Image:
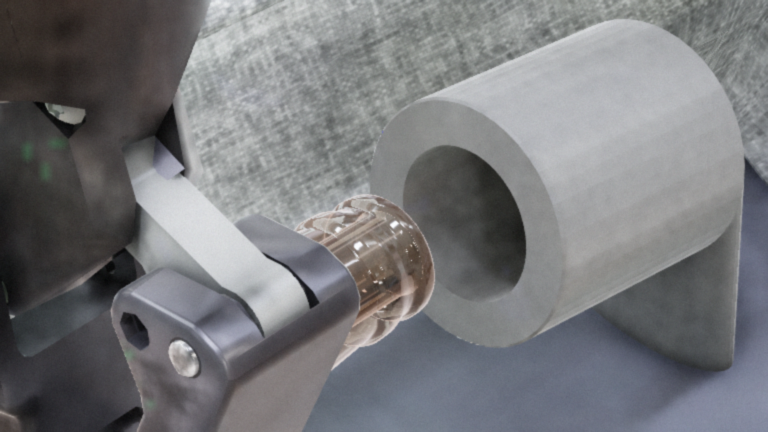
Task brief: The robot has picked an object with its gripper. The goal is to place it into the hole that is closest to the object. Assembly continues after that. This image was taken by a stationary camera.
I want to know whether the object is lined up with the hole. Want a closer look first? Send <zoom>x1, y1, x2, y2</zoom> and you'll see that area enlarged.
<zoom>310, 130, 570, 390</zoom>
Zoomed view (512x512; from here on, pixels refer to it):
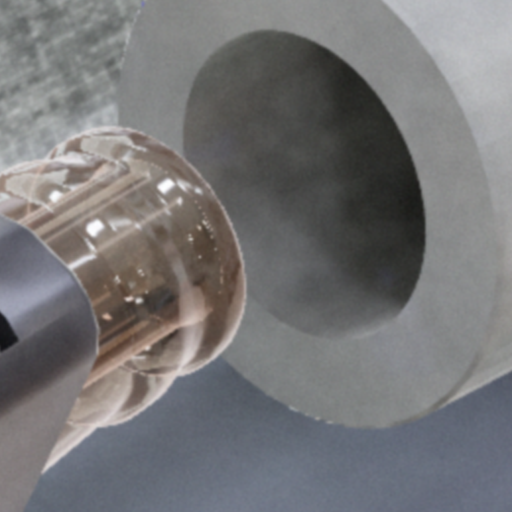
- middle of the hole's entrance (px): (302, 185)
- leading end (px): (155, 240)
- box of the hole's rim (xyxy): [183, 30, 425, 339]
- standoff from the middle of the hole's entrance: 18 mm
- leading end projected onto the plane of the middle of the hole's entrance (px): (278, 182)
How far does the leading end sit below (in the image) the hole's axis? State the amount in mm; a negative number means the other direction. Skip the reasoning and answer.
-1
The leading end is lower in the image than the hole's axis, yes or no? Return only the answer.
no
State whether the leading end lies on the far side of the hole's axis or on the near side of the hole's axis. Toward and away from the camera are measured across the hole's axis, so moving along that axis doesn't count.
far side
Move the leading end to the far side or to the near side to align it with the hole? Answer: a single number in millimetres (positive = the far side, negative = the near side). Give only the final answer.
-3
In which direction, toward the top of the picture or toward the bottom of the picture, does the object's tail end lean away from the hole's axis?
down
